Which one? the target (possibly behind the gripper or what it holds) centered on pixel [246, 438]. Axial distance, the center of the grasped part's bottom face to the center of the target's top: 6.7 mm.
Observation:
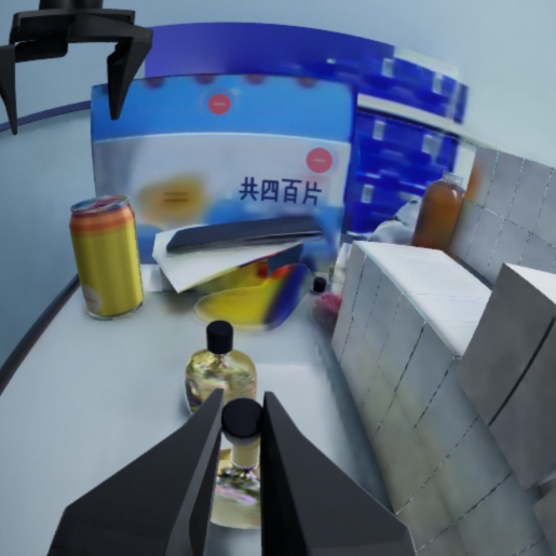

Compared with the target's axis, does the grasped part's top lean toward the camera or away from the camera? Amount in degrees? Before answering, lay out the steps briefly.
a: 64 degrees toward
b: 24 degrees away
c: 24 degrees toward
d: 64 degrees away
Lower end at (242, 427)
10 mm back along its center line: (242, 419)
If it were straight, that would be at (242, 409)
The difference has a component of 8.7 px toward the camera
At about 2.19 px/mm, that's 8.7 / 2.19 = 4.0 mm
Its top leans asin(4.0 / 10) = 24° that way, so its lower end points away from the camera
Answer: c

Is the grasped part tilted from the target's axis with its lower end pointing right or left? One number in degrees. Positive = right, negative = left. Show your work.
Lower end at (242, 427)
10 mm back along its center line: (242, 419)
If it were straight, that would be at (242, 409)
The difference has a component of 0.5 px right
At about 2.89 px/mm, that's 0.5 / 2.89 = 0.2 mm
Its top leans asin(0.2 / 10) = 1° that way, so its lower end points left
Answer: -1

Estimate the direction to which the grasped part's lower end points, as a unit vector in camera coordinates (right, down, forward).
[-0.05, 0.49, 0.87]

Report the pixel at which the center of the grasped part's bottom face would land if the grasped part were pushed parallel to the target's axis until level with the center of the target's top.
(241, 437)
